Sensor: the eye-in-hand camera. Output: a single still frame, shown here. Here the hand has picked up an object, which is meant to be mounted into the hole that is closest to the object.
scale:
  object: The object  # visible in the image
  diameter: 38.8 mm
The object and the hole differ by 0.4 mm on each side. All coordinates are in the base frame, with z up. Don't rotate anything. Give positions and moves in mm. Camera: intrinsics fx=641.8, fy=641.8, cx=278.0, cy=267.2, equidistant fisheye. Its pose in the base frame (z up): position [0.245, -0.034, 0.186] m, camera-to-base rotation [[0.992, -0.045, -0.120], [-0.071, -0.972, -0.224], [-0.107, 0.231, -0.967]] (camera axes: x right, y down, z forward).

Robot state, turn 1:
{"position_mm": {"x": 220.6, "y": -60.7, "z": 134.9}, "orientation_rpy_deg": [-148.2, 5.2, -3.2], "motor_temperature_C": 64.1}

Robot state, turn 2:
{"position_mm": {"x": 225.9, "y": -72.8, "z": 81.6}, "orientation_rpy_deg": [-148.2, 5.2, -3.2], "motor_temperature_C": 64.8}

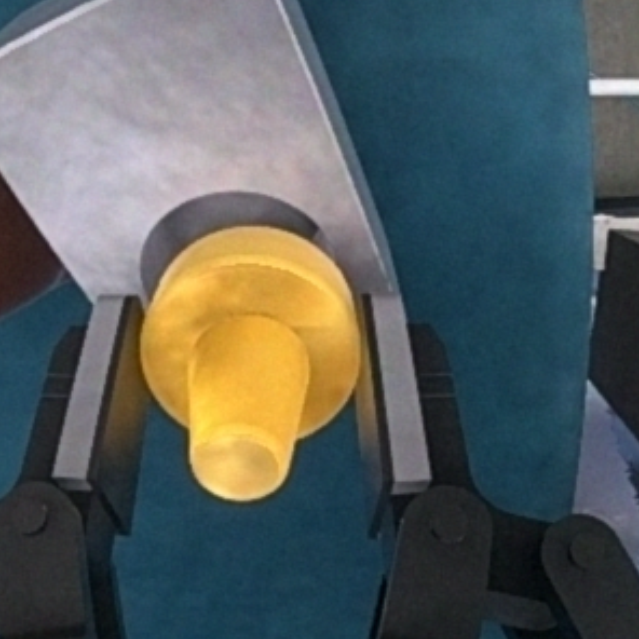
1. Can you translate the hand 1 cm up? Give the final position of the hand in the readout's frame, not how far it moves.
{"x": 225.9, "y": -72.8, "z": 91.6}
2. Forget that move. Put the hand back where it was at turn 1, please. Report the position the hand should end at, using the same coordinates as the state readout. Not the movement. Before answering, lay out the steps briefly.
Now at {"x": 225.9, "y": -72.8, "z": 81.6}
Move by {"x": -5.3, "y": 12.1, "z": 53.3}
x: 225.9 - 5.3 = 220.6
y: -72.8 + 12.1 = -60.7
z: 81.6 + 53.3 = 134.9
Final answer: {"x": 220.6, "y": -60.7, "z": 134.9}
